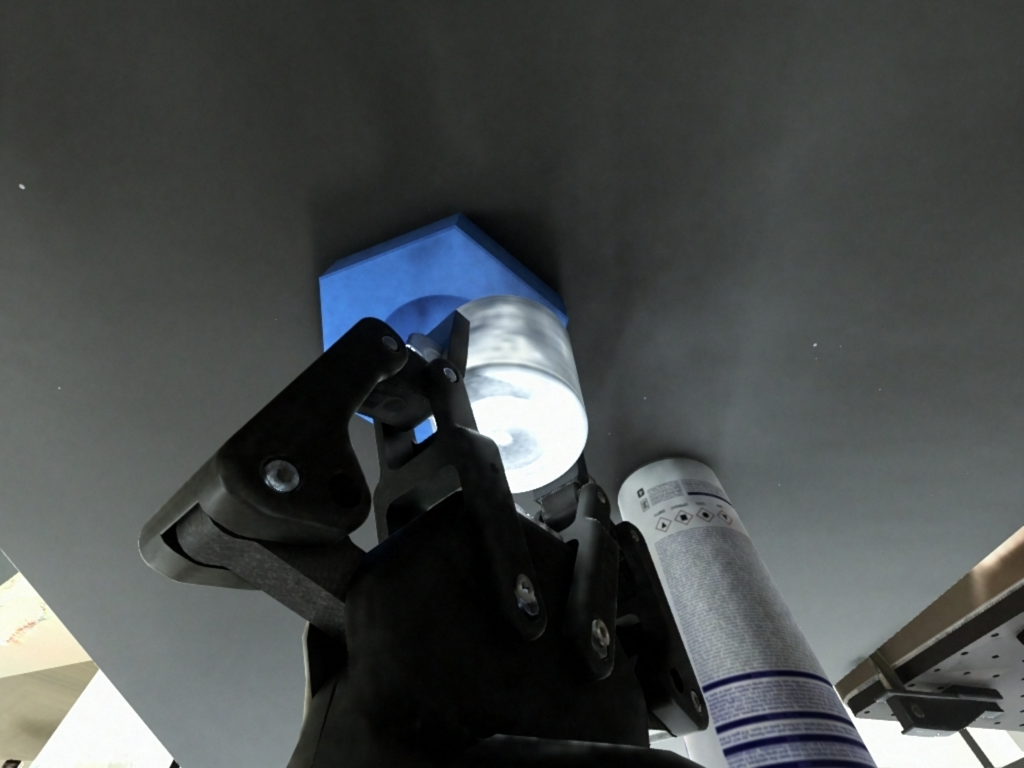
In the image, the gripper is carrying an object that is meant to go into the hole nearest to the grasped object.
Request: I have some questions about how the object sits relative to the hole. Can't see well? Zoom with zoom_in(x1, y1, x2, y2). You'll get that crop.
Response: zoom_in(290, 150, 710, 570)
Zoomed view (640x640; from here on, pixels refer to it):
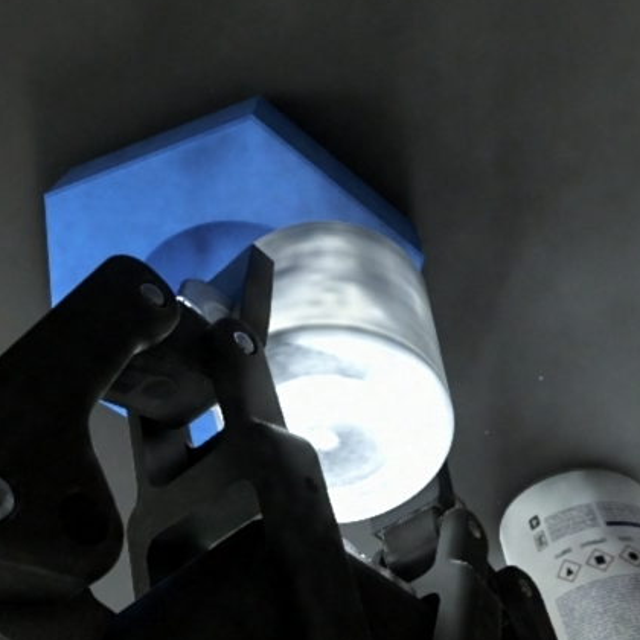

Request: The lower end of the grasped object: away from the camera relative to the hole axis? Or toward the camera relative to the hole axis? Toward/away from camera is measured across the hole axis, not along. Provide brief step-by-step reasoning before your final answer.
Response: Leading end at (315, 317), hole at (230, 320)
Gap along the axis ≈ 2.4 mm
Pushed straight in, it lands at (316, 312)
Its miss has a component of 20.7 px toward the camera
Scale that way ≈ 3.02 px/mm
Offset = 20.7 / 3.02 = 6.9 mm
=> toward

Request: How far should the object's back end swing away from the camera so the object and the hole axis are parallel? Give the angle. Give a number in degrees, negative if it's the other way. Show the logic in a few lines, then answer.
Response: Leading end at (315, 317)
50 mm back along its center line: (313, 440)
If it were straight, that would be at (311, 431)
The difference has a component of 9.3 px away from the camera
At about 3.52 px/mm, that's 9.3 / 3.52 = 2.6 mm
Its back end leans asin(2.6 / 50) = 3° that way, so its leading end points toward the camera
=> -3
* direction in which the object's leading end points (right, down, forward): [-0.01, -0.59, 0.80]
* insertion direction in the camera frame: [-0.01, -0.55, 0.84]
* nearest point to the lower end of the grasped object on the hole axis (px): (229, 325)
